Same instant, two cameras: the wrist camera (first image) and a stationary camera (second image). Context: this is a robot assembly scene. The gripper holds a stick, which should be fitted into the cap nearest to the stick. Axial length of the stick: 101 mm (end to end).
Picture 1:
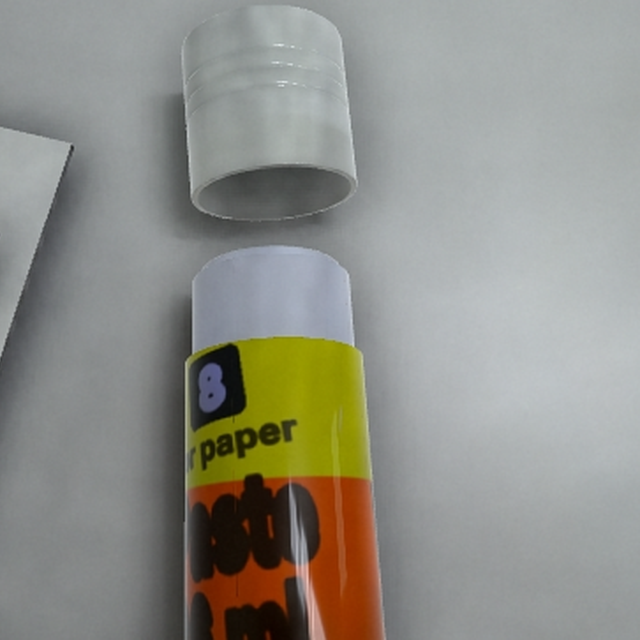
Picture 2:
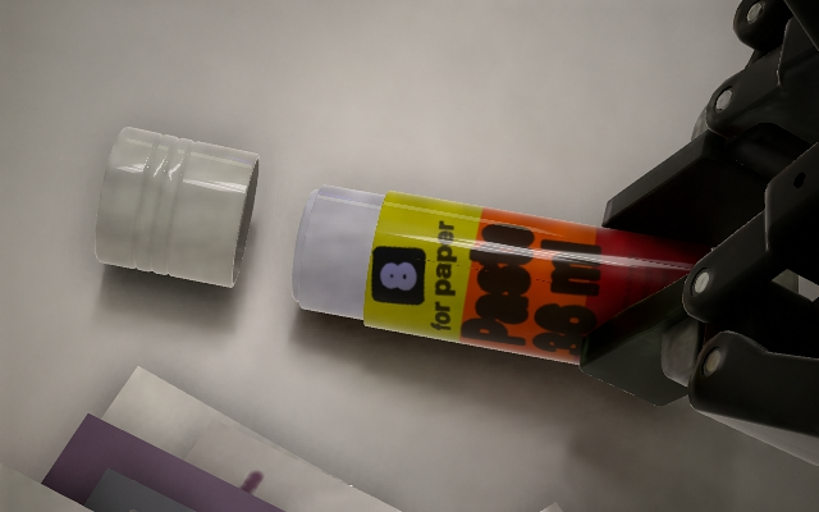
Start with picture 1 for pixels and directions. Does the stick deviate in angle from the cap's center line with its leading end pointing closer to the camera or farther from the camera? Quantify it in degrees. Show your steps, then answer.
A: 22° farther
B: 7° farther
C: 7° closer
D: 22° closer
If it were straight, the stick would be seen about 76° from end-on
It's seen about 69° from end-on
Its tail end leans 76 - 69 = 7° closer to the camera, so its leading end points farther from the camera
Answer: B
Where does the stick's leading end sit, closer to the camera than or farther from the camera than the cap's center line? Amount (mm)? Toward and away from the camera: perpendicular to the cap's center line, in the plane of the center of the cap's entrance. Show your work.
Picture 1: leading end at (270, 271), cap at (274, 195)
Picture 2: leading end at (304, 245), cap at (245, 221)
Let g be the gap along the axis, d the offset away from picture 1's camera, and s the offset to the right in picture 1
s ≈ -1.9 mm
In picture 1 it looks 12.9 mm out along the axis: 0.94 g + 0.33 d = 12.9
In picture 2 it looks 2.6 mm across the axis (down is positive): 0.5 d - 0.87 s = 2.6
Solving: g = 13.1 mm, d = 1.9 mm
Answer: Farther, 1.9 mm
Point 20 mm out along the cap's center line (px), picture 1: (284, 307)
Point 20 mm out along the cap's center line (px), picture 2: (338, 239)
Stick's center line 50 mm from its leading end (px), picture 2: (536, 286)
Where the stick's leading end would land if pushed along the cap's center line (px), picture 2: (243, 233)
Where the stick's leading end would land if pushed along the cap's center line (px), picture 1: (264, 199)
